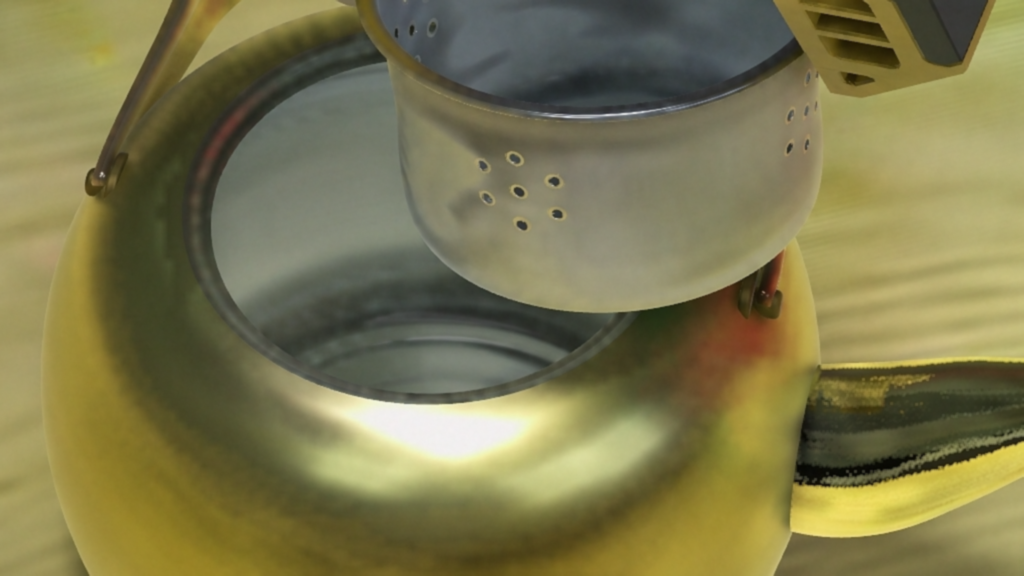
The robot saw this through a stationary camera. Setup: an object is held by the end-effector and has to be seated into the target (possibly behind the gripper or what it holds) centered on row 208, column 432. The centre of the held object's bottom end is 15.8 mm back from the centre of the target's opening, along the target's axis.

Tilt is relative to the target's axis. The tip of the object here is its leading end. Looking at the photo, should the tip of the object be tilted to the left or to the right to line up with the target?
To the left.

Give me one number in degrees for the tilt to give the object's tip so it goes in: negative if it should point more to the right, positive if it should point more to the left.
+4°

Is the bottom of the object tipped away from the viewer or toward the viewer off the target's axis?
Toward

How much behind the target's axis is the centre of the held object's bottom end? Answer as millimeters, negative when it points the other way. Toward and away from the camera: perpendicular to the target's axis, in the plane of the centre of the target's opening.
-10.7

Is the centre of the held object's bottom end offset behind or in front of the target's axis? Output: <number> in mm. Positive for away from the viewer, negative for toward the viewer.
-10.7
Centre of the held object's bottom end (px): (614, 196)
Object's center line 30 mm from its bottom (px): (603, 40)
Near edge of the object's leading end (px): (613, 318)
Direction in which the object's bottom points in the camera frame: [0.07, 0.78, 0.62]
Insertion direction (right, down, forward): [0.00, 0.64, 0.77]
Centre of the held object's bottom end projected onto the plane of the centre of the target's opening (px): (612, 261)
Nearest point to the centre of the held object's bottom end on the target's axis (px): (430, 143)
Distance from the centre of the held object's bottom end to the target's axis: 30.9 mm
